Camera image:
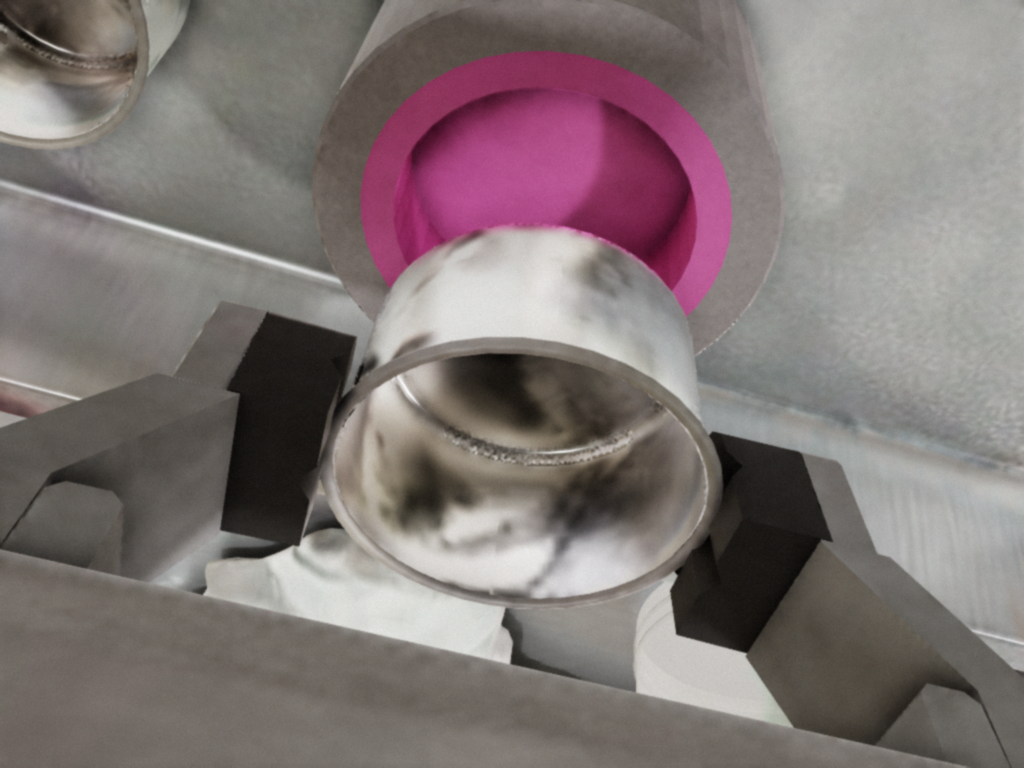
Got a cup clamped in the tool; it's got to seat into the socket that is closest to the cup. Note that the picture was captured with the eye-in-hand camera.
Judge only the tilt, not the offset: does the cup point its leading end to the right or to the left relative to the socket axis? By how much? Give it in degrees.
1° left
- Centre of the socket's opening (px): [542, 230]
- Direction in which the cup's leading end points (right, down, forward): [0.09, -0.68, 0.73]
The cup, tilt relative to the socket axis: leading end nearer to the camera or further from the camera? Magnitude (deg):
1° further
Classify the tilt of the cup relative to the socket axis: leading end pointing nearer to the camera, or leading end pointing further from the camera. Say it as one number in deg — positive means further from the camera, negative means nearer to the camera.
+1
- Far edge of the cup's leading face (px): [519, 453]
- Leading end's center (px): [533, 349]
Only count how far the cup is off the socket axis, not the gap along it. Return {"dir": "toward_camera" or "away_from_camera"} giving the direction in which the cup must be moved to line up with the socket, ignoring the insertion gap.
{"dir": "toward_camera"}
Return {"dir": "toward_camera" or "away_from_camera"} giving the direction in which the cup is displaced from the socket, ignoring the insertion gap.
{"dir": "away_from_camera"}
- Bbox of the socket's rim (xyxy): [393, 88, 696, 343]
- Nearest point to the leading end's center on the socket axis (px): [529, 328]
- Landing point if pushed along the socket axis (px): [545, 250]
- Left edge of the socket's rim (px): [392, 211]
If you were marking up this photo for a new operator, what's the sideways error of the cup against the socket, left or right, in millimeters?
Right, 0.8 mm
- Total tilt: 1°
